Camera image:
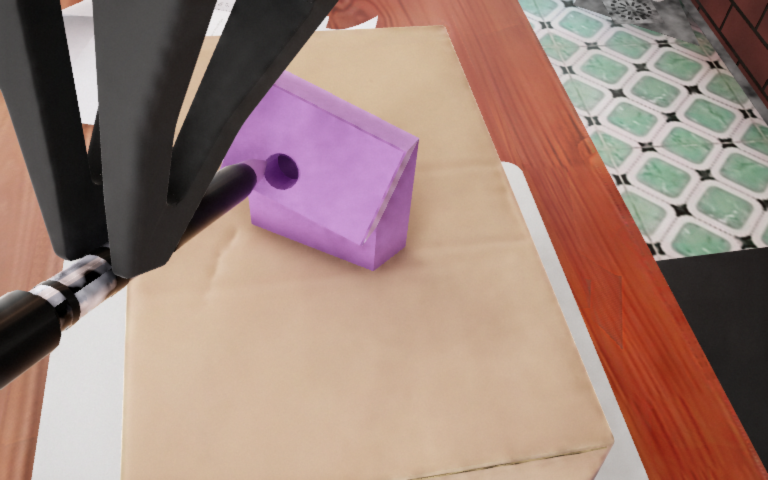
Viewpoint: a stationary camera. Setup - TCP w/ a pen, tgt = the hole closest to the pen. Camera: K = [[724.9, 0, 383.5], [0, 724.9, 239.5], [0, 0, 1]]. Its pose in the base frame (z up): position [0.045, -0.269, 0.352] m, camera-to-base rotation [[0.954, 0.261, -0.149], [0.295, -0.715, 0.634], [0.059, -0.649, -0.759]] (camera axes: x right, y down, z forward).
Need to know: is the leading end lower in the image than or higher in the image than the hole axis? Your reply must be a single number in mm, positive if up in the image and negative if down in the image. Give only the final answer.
3.0

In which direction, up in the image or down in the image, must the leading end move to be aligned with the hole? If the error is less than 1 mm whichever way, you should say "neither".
down

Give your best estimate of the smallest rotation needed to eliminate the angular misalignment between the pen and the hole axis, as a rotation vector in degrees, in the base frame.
[-4, 1, 2]

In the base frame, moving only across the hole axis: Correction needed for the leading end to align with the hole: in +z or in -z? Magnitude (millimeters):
1.9 mm -z

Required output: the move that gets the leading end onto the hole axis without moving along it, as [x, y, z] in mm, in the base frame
[4.4, -1.0, -1.9]

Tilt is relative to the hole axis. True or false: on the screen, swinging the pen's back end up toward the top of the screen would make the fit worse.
False

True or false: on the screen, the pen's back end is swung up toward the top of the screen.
False

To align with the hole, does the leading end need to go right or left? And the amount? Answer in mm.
3.9 mm right

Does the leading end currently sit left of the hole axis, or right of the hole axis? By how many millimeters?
3.9 mm left
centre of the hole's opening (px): (280, 171)
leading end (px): (267, 160)
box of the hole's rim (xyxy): [263, 153, 298, 189]
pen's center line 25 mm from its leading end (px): (225, 189)
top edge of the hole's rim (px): (279, 153)

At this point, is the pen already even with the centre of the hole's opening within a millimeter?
yes
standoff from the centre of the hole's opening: 0.2 mm
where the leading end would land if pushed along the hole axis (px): (267, 160)
